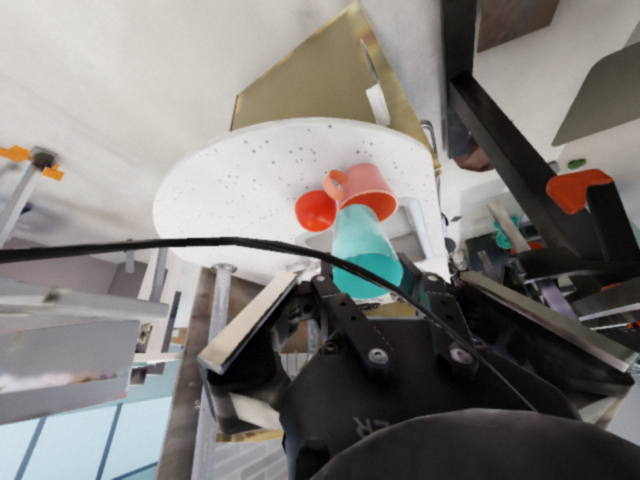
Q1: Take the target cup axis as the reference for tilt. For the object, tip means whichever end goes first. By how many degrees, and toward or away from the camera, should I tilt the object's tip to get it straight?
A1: 21 degrees, toward the camera.
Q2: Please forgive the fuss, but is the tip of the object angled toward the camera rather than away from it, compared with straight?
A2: No
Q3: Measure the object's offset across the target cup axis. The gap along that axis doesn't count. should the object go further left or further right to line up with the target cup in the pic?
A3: further right
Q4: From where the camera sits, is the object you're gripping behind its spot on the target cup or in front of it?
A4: In front
